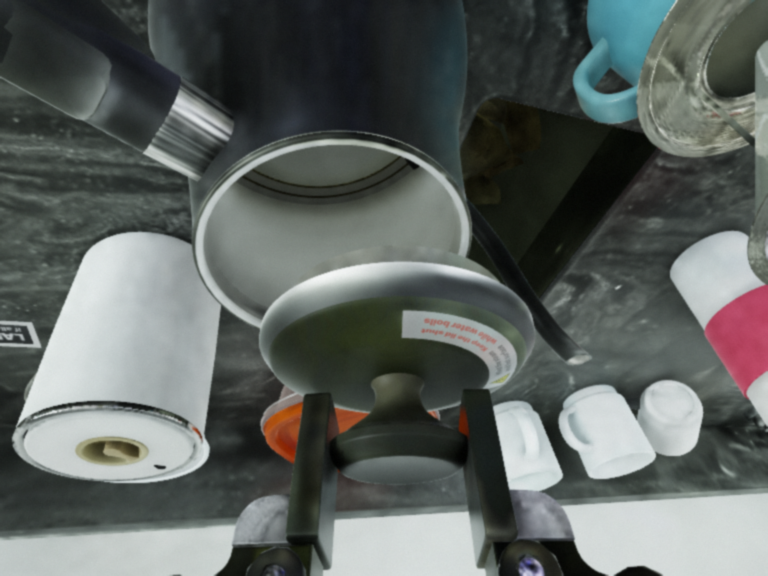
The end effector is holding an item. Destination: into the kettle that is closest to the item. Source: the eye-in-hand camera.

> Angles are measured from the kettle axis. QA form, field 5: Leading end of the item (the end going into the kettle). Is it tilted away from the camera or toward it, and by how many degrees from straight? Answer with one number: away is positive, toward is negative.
-7°
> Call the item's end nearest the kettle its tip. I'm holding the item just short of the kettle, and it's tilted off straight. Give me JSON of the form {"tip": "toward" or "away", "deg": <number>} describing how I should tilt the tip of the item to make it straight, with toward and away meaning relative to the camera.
{"tip": "away", "deg": 7}
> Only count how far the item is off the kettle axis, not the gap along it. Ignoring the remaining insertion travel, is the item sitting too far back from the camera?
Yes.
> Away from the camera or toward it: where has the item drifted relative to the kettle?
Away from it
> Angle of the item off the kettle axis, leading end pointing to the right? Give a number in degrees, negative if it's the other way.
+8
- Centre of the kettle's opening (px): (338, 260)
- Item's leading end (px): (395, 314)
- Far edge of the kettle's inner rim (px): (355, 335)
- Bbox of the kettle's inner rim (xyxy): [202, 146, 462, 336]
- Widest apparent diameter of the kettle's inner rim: 261 px
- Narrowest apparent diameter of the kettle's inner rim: 190 px
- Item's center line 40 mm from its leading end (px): (399, 441)
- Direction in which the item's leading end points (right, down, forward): [-0.01, -0.82, 0.57]
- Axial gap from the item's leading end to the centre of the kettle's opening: 8.0 mm
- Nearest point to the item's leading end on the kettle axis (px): (340, 280)
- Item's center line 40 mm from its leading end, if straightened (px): (420, 433)
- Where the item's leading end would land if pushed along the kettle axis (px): (391, 296)
